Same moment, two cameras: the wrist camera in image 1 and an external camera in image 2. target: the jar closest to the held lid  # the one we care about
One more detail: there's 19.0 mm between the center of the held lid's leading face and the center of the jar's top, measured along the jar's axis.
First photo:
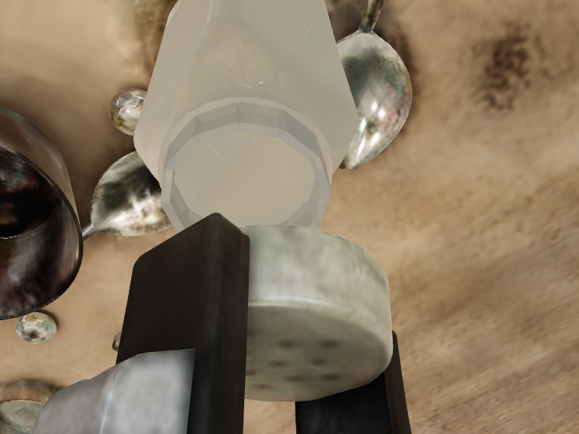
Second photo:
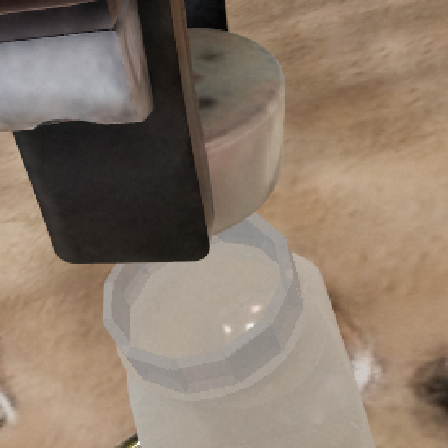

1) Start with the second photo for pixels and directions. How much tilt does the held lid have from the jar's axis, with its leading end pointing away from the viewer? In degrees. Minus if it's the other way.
-2
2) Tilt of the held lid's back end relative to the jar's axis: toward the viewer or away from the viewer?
Away
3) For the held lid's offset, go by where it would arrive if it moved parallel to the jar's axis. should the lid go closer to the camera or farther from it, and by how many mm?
closer to the camera, 8.5 mm
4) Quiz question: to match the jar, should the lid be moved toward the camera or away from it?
Toward it
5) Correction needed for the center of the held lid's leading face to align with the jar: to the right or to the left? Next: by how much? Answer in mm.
Left, 3.7 mm
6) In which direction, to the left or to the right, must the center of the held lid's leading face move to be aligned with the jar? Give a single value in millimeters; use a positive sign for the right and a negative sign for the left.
-3.7
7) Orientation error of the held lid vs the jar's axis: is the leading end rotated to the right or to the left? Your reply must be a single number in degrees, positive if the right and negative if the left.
-16
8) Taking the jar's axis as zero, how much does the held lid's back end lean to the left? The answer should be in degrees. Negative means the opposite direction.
-16
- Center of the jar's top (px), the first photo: (246, 197)
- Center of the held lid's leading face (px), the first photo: (279, 284)
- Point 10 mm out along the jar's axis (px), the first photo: (245, 227)
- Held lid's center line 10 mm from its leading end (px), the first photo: (277, 331)
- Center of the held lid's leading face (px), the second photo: (157, 169)
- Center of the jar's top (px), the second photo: (191, 280)
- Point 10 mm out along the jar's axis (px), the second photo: (172, 245)
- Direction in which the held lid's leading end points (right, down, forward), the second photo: [0.16, 0.73, 0.67]
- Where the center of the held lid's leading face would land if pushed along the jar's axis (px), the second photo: (193, 240)
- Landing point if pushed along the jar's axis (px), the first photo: (276, 222)
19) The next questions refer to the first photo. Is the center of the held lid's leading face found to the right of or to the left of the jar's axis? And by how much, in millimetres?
Right, 6.3 mm
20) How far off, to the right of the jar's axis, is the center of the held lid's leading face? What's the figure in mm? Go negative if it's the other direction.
6.3
